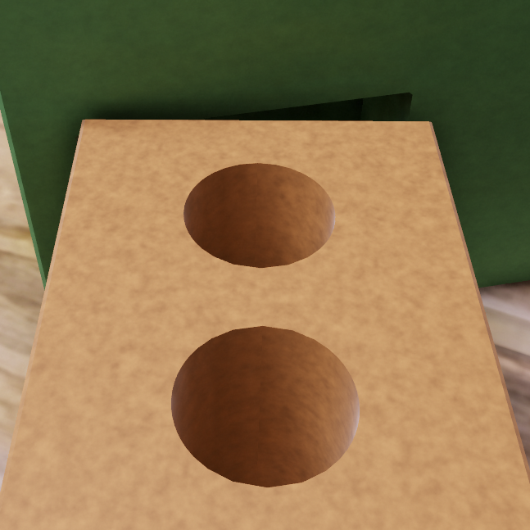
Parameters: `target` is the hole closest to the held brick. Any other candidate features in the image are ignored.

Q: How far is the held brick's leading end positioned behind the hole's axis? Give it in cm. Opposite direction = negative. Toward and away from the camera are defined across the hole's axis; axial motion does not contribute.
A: -0.6

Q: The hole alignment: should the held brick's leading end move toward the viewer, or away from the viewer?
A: away

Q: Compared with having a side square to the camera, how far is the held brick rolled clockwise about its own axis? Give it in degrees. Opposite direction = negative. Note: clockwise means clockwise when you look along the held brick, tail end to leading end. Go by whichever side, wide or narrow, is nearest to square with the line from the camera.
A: 2

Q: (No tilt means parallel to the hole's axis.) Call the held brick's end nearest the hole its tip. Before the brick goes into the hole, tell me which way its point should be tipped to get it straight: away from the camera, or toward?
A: Toward

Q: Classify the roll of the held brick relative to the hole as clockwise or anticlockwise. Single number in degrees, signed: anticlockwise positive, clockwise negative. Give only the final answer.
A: -1
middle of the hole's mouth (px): (247, 191)
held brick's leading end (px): (254, 203)
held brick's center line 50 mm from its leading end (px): (261, 498)
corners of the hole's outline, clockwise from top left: (74, 134), (413, 91), (388, 238), (100, 279)
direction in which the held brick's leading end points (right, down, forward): [0.02, -0.60, 0.80]
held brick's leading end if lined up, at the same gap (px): (256, 227)
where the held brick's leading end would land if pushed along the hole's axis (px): (244, 167)
